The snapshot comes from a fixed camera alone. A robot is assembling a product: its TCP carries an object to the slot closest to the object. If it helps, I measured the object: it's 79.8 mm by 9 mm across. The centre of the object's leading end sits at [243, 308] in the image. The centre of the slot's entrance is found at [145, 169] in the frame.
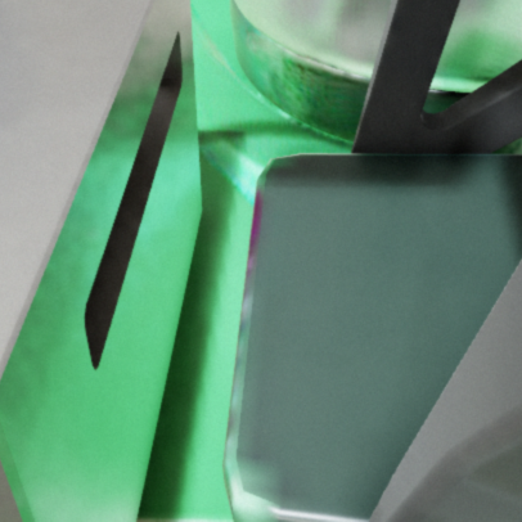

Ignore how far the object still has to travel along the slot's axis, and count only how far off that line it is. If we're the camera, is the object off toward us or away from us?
toward us

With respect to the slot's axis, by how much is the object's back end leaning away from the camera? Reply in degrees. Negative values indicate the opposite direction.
-1

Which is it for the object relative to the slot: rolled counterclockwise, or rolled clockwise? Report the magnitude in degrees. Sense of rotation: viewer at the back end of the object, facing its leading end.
1° counterclockwise

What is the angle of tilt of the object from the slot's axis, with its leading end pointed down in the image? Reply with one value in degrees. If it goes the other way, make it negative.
2

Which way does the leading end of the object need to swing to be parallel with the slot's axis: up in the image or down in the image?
up

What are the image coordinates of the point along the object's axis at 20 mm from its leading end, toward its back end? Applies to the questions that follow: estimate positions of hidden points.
[367, 315]

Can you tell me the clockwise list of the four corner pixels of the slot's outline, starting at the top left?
[179, 26], [183, 80], [95, 378], [82, 316]

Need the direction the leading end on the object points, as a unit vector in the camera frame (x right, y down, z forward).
[-0.96, -0.02, 0.28]

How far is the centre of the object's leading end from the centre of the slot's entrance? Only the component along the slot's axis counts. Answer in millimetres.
18.9 mm

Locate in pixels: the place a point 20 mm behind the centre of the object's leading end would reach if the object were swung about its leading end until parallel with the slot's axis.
[366, 318]

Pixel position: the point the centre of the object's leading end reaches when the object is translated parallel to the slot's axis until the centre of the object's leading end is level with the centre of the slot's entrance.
[134, 299]

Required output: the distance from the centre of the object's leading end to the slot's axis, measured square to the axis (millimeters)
23.4
